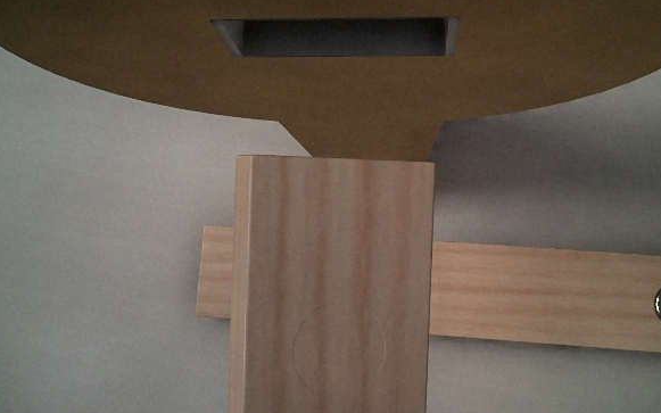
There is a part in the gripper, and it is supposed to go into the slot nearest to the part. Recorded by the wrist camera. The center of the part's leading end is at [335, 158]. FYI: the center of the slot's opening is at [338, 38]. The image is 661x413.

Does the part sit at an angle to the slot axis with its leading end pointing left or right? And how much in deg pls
Right, 1°
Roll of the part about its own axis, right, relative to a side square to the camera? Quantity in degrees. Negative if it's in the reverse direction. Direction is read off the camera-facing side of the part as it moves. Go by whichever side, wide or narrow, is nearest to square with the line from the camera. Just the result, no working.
+17
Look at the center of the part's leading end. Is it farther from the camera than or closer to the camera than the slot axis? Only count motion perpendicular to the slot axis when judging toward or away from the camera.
Farther
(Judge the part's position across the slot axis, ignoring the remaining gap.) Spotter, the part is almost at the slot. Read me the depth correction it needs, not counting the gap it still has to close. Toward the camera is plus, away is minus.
+2.1 mm
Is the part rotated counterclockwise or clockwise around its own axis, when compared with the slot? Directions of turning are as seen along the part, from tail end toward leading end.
Clockwise
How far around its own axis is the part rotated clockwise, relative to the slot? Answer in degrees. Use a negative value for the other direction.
+23
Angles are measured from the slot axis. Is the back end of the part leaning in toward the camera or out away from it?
away
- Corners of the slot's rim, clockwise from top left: [220, 21], [449, 18], [445, 54], [242, 56]
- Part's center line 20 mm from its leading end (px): [326, 370]
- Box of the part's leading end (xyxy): [235, 153, 436, 162]
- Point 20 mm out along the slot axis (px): [333, 252]
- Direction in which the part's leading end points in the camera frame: [0.04, -1.00, -0.02]
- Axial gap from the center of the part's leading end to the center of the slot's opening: 10.9 mm
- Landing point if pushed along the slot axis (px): [337, 46]
